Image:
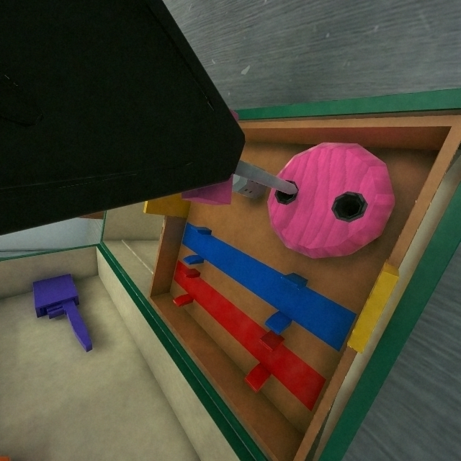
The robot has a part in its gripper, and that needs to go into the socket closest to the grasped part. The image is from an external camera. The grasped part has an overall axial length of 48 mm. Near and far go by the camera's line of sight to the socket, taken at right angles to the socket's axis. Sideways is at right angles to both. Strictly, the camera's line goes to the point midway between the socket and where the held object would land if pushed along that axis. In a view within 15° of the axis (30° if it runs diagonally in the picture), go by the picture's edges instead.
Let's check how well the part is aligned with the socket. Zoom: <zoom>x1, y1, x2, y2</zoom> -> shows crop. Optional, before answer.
<zoom>250, 140, 350, 240</zoom>
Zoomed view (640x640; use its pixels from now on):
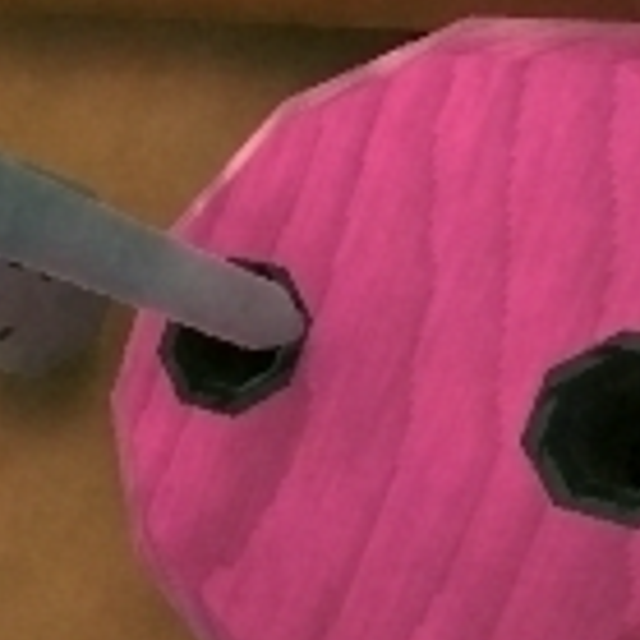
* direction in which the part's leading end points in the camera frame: [0.71, 0.05, 0.70]
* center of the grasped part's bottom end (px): (292, 329)
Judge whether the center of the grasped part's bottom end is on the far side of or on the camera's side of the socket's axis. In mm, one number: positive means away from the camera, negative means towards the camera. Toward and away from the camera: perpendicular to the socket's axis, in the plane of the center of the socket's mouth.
-4.5
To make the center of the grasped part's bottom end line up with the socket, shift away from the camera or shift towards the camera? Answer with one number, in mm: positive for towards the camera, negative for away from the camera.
-4.5
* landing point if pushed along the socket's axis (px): (303, 334)
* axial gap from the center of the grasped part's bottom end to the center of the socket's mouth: 1.7 mm
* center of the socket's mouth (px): (231, 336)
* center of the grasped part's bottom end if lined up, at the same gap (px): (219, 331)
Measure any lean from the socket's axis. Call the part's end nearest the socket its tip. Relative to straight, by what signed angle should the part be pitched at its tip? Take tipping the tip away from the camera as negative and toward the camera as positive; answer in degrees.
-4°
